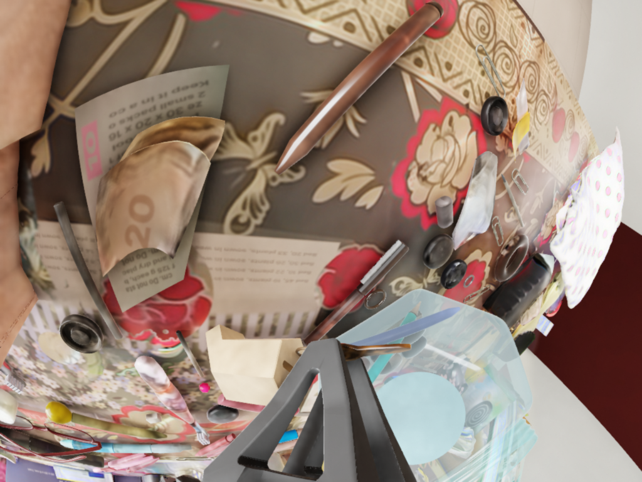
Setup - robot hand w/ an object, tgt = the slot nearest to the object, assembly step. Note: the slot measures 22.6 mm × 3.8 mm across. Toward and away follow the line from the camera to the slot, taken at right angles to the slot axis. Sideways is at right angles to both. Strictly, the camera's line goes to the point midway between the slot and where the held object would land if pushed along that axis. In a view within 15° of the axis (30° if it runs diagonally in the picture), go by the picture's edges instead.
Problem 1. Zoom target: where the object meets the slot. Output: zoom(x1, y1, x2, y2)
zoom(230, 230, 450, 450)
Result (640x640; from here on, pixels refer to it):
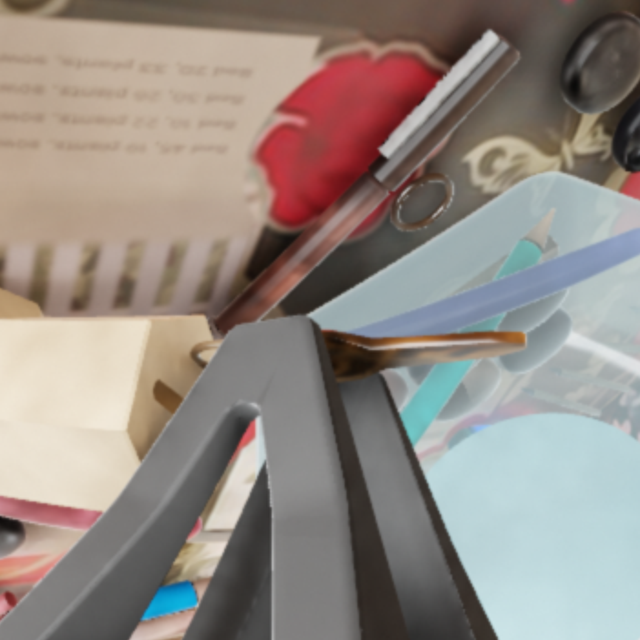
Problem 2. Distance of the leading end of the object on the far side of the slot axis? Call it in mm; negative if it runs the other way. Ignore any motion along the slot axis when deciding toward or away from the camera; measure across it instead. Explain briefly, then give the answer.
Leading end at (194, 360), slot at (186, 412)
Gap along the axis ≈ 0.3 mm
Pushed straight in, it lands at (193, 360)
Its miss has a component of 7.5 px away from the camera
Scale that way ≈ 2.83 px/mm
Offset = 7.5 / 2.83 = 2.7 mm
Answer: 2.7
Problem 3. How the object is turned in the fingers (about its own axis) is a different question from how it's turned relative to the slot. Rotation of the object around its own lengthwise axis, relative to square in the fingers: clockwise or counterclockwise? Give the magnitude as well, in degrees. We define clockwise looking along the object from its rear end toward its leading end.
counterclockwise, 1 deg
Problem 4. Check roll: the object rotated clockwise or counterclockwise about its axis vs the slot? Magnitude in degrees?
counterclockwise, 2 deg
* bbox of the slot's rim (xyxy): [152, 381, 215, 439]
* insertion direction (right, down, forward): [-0.92, 0.18, 0.35]
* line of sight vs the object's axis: 62 deg
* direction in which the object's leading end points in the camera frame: [-0.92, 0.18, 0.35]
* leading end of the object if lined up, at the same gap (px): (187, 412)
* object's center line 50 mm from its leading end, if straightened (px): (492, 345)
